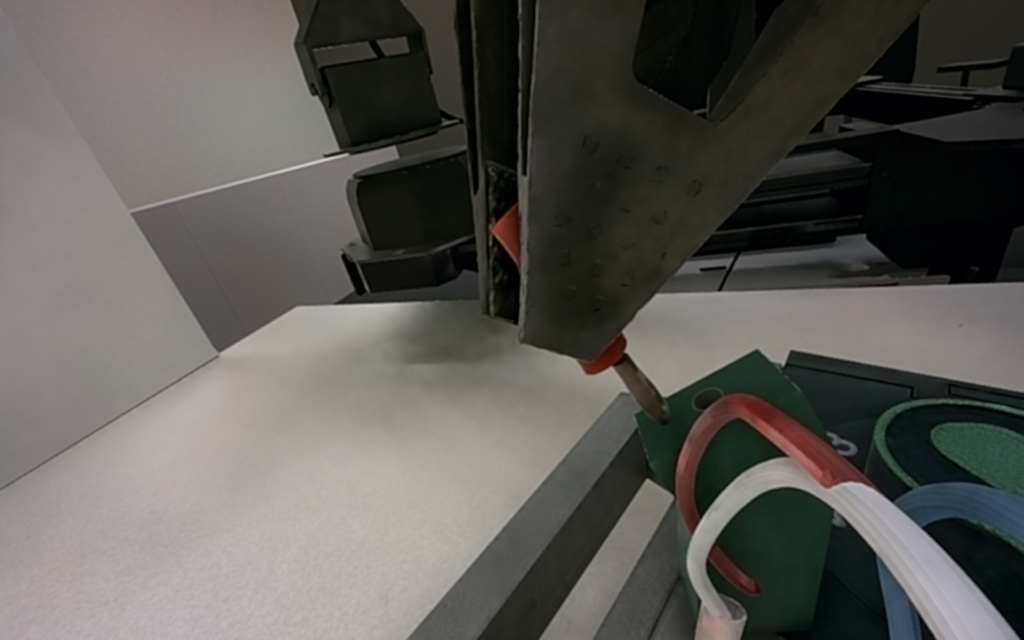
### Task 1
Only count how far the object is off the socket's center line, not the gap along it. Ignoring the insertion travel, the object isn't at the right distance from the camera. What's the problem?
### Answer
It's too close to the camera.

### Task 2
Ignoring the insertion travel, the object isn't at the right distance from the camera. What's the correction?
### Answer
Move it farther from the camera.

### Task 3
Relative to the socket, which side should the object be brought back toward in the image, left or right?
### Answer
Right

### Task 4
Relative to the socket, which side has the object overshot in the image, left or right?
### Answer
Left

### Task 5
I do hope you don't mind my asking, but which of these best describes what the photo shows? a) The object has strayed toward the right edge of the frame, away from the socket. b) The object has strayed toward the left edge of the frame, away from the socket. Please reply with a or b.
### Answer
b
